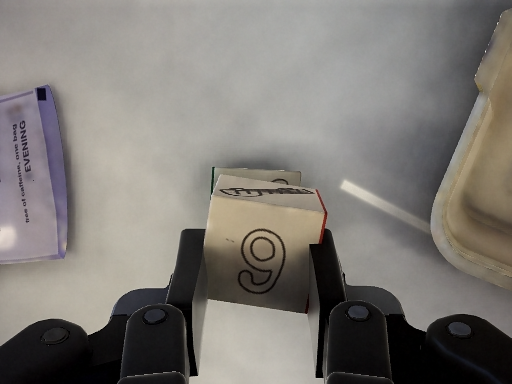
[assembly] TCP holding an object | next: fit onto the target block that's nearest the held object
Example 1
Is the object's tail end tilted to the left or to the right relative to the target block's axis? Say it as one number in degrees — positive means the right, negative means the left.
1
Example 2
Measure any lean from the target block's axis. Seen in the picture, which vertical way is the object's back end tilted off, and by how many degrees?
Down, 11°
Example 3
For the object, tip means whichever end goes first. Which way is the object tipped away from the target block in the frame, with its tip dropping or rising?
rising
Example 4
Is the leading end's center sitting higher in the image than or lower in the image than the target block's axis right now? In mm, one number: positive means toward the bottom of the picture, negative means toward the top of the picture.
4
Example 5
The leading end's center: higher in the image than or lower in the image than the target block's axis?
Lower
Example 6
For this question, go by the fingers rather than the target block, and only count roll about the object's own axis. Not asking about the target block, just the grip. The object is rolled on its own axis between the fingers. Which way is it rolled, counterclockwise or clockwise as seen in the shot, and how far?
Clockwise, 10°
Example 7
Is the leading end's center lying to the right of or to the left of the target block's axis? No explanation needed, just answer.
Right
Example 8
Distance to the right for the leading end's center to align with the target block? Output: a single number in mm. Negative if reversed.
-3
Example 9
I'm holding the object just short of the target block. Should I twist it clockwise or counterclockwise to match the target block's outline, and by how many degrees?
Counterclockwise, 6 degrees.
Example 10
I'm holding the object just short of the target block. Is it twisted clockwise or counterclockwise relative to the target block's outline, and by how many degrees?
Clockwise, 6 degrees.
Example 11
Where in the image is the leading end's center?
(261, 225)
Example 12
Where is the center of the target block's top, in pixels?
(254, 211)
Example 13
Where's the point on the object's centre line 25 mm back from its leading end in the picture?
(261, 250)
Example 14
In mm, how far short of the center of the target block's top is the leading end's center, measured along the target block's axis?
Unclear when looking along the axis: roughly 10 to 30 mm. A side view would help.
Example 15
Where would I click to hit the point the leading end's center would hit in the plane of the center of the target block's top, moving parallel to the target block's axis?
(262, 221)
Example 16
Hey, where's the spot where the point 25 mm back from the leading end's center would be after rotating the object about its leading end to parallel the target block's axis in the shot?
(259, 233)
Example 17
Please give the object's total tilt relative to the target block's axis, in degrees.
11°
